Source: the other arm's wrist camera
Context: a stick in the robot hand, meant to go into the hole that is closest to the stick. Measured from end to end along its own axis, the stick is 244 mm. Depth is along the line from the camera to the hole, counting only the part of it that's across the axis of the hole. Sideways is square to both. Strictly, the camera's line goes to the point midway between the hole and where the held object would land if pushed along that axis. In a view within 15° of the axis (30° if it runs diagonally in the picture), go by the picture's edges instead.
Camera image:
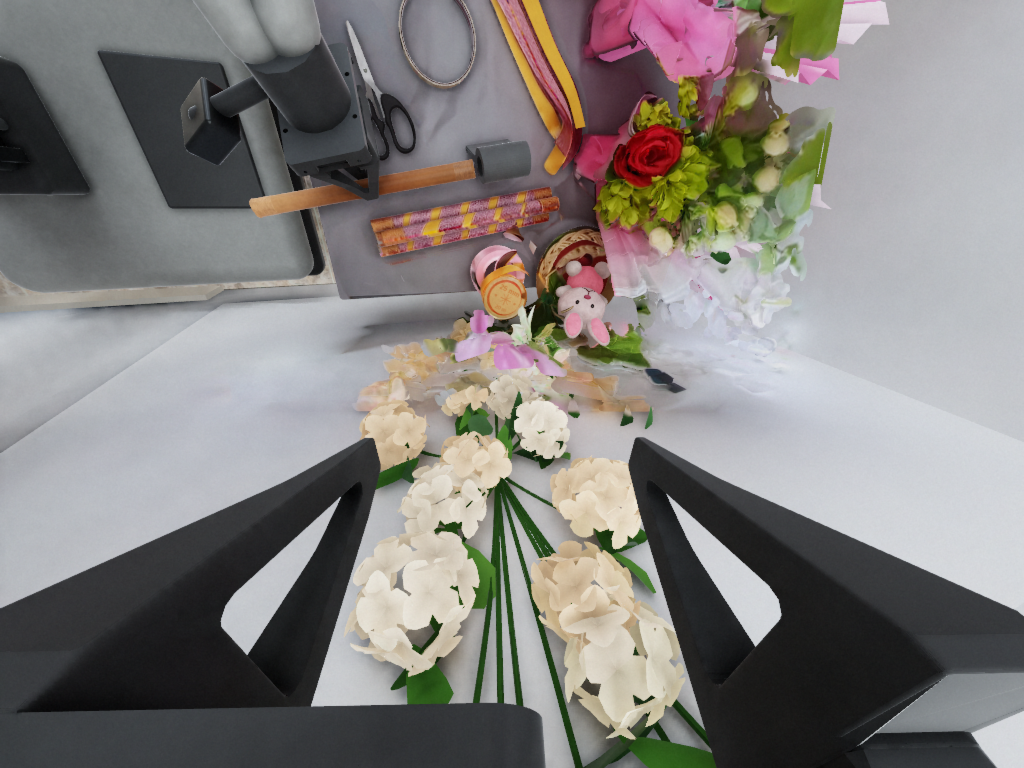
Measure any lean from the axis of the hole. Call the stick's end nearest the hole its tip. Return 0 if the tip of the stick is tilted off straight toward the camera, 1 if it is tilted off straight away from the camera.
0
